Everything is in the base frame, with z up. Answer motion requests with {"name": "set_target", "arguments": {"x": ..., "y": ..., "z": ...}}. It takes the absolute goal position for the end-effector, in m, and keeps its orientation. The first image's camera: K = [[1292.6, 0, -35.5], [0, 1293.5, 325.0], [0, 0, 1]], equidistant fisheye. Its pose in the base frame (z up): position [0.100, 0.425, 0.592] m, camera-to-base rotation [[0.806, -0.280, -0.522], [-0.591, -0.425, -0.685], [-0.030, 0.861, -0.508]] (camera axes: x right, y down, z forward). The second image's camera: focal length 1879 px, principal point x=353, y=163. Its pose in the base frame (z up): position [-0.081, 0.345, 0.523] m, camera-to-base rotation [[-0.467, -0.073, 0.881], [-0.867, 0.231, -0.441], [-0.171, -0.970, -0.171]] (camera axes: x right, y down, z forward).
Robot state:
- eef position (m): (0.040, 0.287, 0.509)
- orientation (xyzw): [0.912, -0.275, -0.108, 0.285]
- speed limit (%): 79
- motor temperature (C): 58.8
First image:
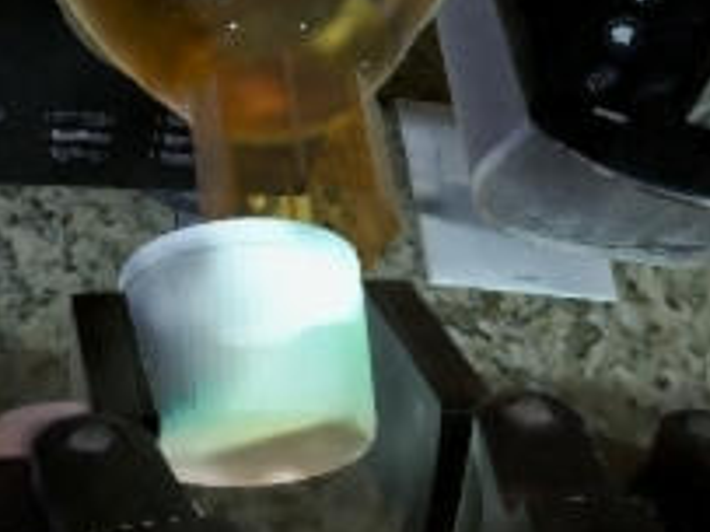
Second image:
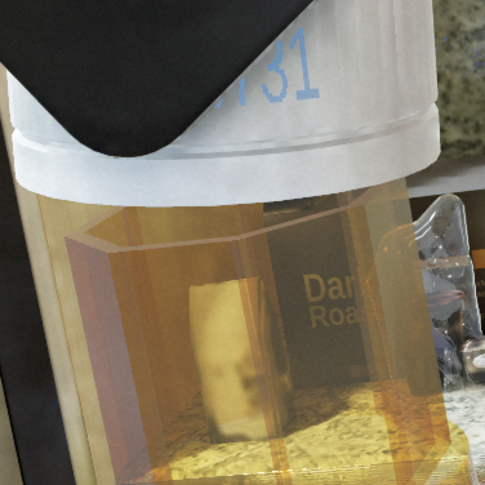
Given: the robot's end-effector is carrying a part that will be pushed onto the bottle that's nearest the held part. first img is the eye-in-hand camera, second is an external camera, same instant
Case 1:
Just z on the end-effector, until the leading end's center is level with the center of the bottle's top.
{"name": "set_target", "arguments": {"x": 0.040, "y": 0.287, "z": 0.504}}

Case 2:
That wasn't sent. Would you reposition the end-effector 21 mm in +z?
{"name": "set_target", "arguments": {"x": 0.040, "y": 0.287, "z": 0.530}}

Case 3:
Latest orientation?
[0.912, -0.275, -0.108, 0.285]
